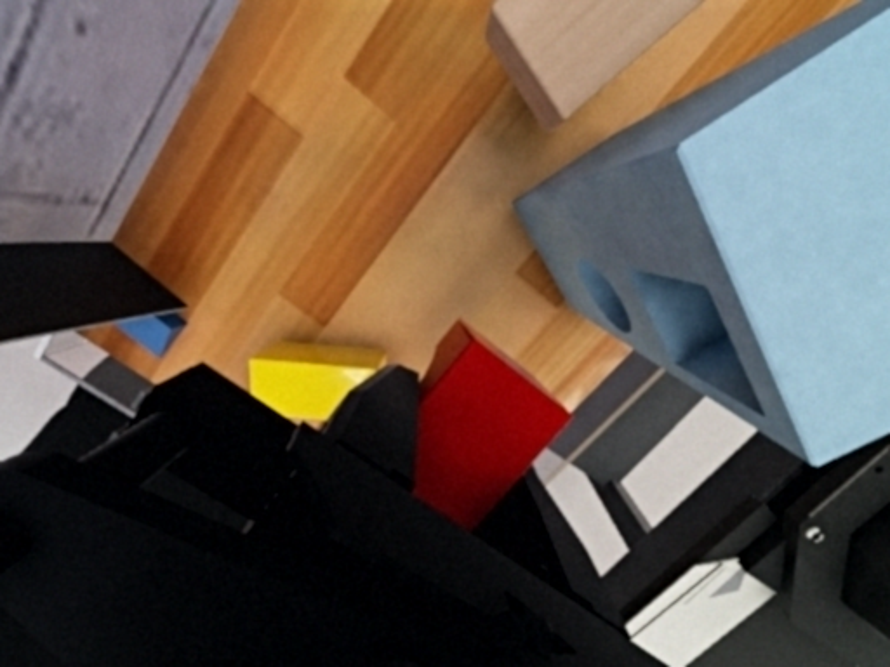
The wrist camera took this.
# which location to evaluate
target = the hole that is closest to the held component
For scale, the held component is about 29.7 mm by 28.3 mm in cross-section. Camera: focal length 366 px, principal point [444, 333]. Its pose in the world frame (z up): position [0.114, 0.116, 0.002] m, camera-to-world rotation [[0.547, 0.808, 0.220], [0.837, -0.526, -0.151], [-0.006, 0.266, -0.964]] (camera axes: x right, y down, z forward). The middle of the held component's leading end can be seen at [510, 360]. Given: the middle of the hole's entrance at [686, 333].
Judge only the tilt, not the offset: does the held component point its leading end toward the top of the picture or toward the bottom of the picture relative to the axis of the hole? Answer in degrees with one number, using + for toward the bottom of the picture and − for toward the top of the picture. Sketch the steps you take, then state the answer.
Leading end at [510, 360]
30 mm back along its center line: [436, 448]
If it were straight, that would be at [412, 418]
The difference has a component of 37.1 px toward the bottom of the picture
At about 3.86 px/mm, that's 37.1 / 3.86 = 9.6 mm
Its tail end leans asin(9.6 / 30) = 19° that way, so its leading end points toward the top of the picture
=> -19

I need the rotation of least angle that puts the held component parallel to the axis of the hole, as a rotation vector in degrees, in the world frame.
[6, 0, -18]

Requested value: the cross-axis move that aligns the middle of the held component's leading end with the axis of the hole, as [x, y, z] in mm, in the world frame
[14.2, 0.0, 5.6]

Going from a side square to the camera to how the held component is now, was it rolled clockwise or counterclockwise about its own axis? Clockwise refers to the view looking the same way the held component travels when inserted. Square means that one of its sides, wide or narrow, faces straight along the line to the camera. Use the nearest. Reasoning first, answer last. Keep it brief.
Across its leading end, its midline runs from [465, 325] to [552, 394]
Square to the camera, that would run from [465, 324] to [557, 399]
So it's rolled about 21° clockwise
=> clockwise

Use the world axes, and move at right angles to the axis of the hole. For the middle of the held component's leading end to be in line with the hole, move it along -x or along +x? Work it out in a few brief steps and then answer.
Move toward the bottom of the picture ≈ 15.2 mm, along [0.90, 0.00, 0.44]
Move to the far side ≈ 1.3 mm, along [0.44, 0.00, -0.90]
x: 15.2 × 0.9 + 1.3 × 0.44 = 14.3 mm
=> +x

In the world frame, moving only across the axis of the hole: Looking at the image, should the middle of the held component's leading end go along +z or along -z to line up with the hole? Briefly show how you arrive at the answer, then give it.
Move toward the bottom of the picture ≈ 15.2 mm, along [0.90, 0.00, 0.44]
Move to the far side ≈ 1.3 mm, along [0.44, 0.00, -0.90]
z: 15.2 × 0.44 + 1.3 × -0.9 = 5.5 mm
=> +z

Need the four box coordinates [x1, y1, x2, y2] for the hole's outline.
[625, 267, 766, 418]

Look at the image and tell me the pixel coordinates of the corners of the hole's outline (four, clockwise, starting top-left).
[625, 267], [706, 285], [766, 418], [674, 363]

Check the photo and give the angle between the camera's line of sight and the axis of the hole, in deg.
70°

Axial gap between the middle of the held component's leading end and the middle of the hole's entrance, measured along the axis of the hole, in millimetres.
38.0 mm

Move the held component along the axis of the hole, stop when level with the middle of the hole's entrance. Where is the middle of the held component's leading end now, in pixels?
[648, 278]

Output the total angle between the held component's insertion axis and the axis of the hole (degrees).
19°
